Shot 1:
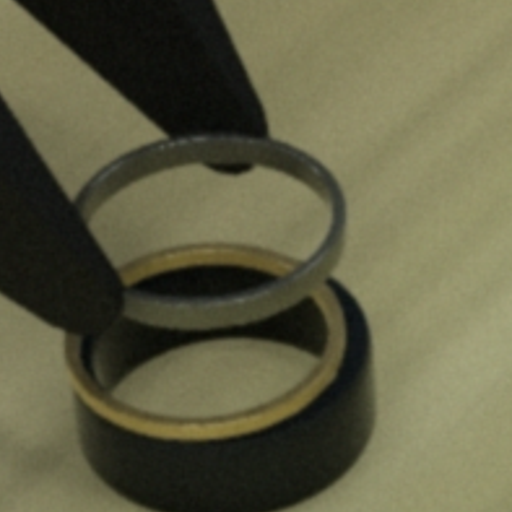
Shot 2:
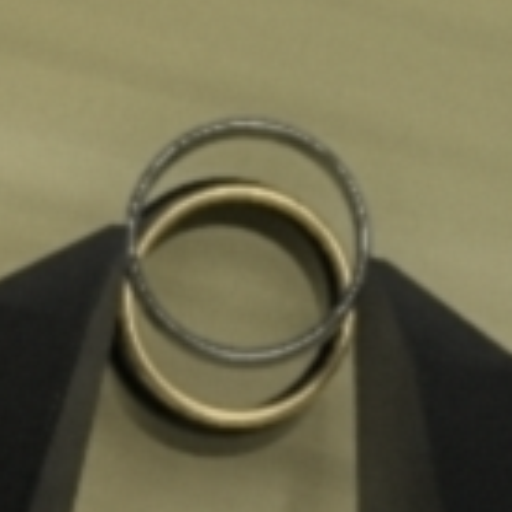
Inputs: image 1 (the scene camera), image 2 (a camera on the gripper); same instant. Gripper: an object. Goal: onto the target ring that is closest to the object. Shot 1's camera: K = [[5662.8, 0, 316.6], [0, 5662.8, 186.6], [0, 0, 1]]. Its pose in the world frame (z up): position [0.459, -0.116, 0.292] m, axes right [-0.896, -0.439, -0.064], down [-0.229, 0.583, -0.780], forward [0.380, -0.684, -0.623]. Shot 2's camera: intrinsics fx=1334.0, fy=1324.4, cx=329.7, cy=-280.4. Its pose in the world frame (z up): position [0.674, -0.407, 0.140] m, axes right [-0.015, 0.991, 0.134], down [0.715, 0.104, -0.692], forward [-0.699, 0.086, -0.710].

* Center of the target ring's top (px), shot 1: [203, 330]
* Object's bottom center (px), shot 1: [208, 241]
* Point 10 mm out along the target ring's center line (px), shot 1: [193, 228]
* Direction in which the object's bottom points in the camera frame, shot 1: [0.07, 0.79, 0.61]
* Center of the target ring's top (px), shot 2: [240, 293]
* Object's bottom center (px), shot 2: [246, 242]
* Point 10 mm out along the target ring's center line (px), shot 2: [250, 248]
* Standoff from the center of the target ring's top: 0.009 m
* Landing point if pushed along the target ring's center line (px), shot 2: [237, 282]
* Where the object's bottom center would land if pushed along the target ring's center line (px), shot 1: [217, 331]
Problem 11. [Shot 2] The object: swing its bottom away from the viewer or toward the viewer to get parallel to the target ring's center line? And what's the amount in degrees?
Toward, 0.7°
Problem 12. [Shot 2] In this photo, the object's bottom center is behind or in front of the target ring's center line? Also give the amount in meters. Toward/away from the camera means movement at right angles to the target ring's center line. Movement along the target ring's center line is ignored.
Behind, 0.001 m
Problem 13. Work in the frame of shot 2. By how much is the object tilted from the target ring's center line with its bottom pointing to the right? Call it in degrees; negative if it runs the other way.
0.4
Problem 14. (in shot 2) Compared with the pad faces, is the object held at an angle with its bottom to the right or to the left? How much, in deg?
Hard to tell from this view: probably between 3.0° left and 28.0° right. I'd look again from closer, or from another side.
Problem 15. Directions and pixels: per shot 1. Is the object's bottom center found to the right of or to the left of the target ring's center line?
Right
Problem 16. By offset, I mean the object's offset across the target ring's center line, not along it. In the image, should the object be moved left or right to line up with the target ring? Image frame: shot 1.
Left
